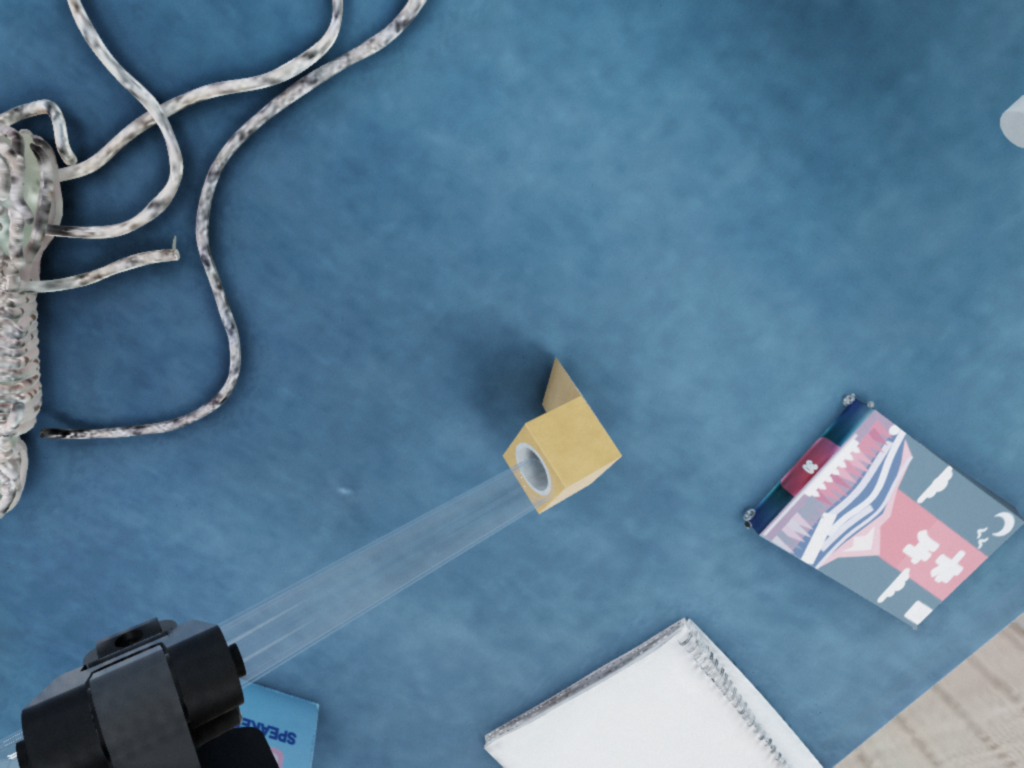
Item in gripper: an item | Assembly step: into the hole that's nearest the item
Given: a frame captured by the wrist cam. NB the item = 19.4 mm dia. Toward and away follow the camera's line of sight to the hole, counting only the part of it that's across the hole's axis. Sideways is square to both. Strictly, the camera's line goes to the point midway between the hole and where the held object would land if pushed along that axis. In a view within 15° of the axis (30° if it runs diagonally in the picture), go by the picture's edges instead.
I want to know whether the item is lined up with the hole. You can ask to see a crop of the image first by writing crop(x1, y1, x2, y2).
crop(360, 320, 630, 590)
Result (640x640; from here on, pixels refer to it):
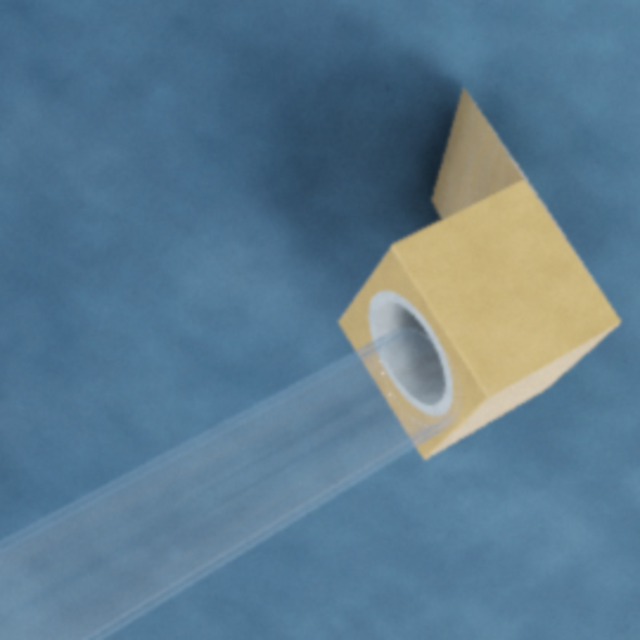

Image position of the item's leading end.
(421,378)

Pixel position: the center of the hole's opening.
(409,353)

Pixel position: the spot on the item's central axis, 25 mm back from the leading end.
(322,435)

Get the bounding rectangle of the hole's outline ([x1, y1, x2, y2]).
[375, 301, 445, 405]

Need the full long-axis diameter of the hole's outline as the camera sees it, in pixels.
114

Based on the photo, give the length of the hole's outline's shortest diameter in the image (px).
50

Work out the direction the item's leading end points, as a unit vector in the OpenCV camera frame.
[0.69, -0.28, 0.66]

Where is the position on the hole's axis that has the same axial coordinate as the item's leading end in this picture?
(389,364)

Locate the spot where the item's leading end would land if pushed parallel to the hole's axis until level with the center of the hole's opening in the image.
(441,366)

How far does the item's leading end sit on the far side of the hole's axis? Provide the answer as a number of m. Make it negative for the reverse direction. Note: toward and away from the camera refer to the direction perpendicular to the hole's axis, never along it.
-0.0090

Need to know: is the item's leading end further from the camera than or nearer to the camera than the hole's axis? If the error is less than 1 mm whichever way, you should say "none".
nearer

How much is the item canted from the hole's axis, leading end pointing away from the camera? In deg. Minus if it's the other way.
14
